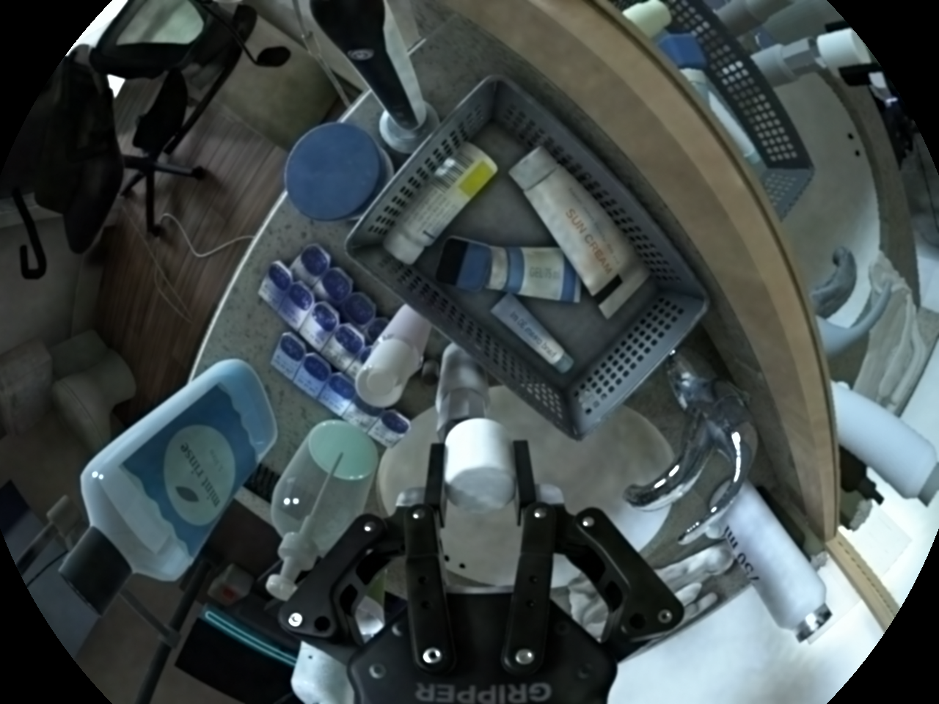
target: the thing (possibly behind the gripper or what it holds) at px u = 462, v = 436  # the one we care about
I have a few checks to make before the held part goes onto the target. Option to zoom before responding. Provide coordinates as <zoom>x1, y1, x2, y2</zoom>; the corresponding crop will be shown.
<zoom>400, 360, 540, 500</zoom>
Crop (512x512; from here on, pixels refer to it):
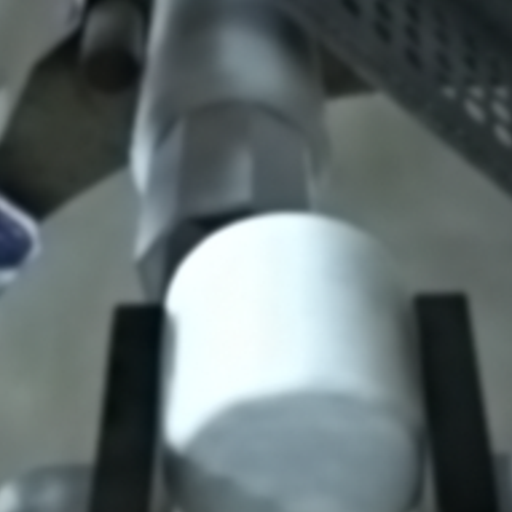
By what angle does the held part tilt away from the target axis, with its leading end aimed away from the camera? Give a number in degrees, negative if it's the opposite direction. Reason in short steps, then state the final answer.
Leading end at (289, 306)
30 mm back along its center line: (295, 456)
If it were straight, that would be at (296, 448)
The difference has a component of 8.1 px away from the camera
At about 5.9 px/mm, that's 8.1 / 5.9 = 1.4 mm
Its back end leans asin(1.4 / 30) = 3° that way, so its leading end points toward the camera
Answer: -3
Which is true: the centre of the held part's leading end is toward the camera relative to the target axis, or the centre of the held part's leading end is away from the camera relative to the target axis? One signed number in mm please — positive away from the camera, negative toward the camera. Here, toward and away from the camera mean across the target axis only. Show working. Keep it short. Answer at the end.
Leading end at (289, 306), target at (230, 280)
Gap along the axis ≈ 11.6 mm
Pushed straight on, it lands at (286, 261)
Its miss has a component of 17.9 px toward the camera
Scale that way ≈ 5.46 px/mm
Offset = 17.9 / 5.46 = 3.3 mm
Answer: -3.3
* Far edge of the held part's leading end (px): (289, 394)
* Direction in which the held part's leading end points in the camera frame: [0.00, -0.40, 0.92]
